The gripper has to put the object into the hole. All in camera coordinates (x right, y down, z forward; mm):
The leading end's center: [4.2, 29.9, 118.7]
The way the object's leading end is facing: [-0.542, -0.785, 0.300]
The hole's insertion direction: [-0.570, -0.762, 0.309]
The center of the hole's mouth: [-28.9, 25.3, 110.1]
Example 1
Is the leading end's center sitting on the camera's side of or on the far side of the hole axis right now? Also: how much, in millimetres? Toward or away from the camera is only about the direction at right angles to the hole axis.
9.7 mm to the far side

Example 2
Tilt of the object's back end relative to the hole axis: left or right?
Left

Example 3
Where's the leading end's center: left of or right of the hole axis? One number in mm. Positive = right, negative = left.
26.7

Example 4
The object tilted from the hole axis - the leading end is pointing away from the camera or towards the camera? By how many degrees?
1° towards
